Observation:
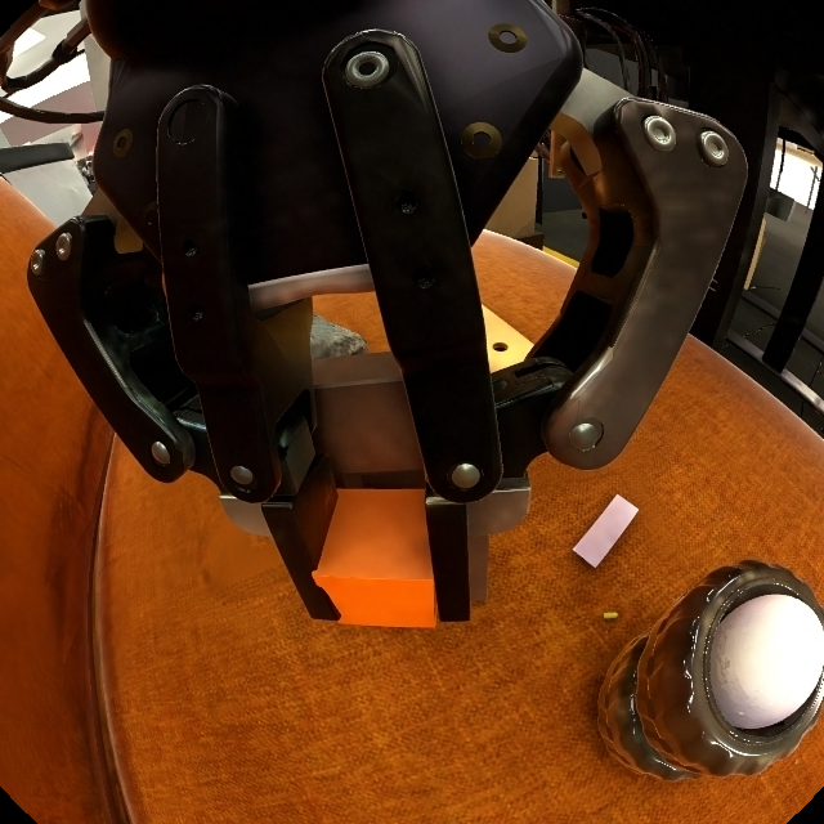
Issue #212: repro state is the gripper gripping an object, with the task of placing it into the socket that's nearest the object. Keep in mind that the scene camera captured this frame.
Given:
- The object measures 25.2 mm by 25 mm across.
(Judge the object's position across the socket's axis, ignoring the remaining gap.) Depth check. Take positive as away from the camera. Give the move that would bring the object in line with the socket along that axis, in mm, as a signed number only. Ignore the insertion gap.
-1.0
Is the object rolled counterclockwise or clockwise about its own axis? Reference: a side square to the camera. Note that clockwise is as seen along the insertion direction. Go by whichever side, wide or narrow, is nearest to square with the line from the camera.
counterclockwise
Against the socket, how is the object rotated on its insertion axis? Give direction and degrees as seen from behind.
Clockwise 3.5°
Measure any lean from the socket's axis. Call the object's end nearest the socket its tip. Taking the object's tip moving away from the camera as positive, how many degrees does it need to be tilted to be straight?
8.5°
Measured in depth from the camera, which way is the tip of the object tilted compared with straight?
Toward the camera
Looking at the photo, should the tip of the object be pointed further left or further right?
It should be pointed further right.
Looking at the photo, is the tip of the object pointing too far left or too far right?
It's pointing too far left.
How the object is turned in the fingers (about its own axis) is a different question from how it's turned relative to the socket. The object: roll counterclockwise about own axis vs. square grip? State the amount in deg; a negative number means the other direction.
-3.4
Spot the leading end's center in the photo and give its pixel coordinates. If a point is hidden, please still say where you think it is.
(389, 520)
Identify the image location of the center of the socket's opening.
(405, 515)
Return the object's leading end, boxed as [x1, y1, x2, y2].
[333, 487, 437, 547]
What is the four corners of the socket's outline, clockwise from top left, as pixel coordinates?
(341, 473), (457, 467), (462, 549), (363, 552)
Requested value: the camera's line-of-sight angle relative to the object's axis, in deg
51.8°
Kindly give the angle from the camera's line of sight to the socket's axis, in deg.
42.1°
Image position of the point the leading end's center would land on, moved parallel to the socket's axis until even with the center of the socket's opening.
(389, 515)
